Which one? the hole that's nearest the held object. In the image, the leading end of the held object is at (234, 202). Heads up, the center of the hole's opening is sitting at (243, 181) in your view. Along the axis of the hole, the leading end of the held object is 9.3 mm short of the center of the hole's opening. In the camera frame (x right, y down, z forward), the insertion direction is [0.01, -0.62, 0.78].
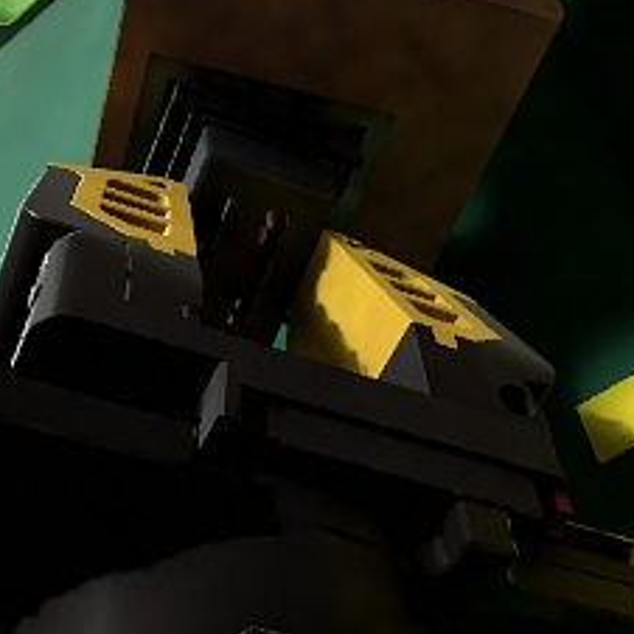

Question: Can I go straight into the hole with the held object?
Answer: No. Tilt the held object's tail end 5° left and 19° away from the camera, pivoting on its leading end. Roll it 7° counterclockwise, as seen from its tail end. Shift the held object 0.15 cm right and 0.15 cm away from the camera. Then guide it straight in.
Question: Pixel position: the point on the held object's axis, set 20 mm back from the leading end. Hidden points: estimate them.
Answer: (238, 241)
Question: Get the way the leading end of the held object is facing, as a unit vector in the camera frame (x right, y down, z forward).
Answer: [-0.13, -0.34, 0.93]
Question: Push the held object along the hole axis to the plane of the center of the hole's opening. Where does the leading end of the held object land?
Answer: (238, 175)
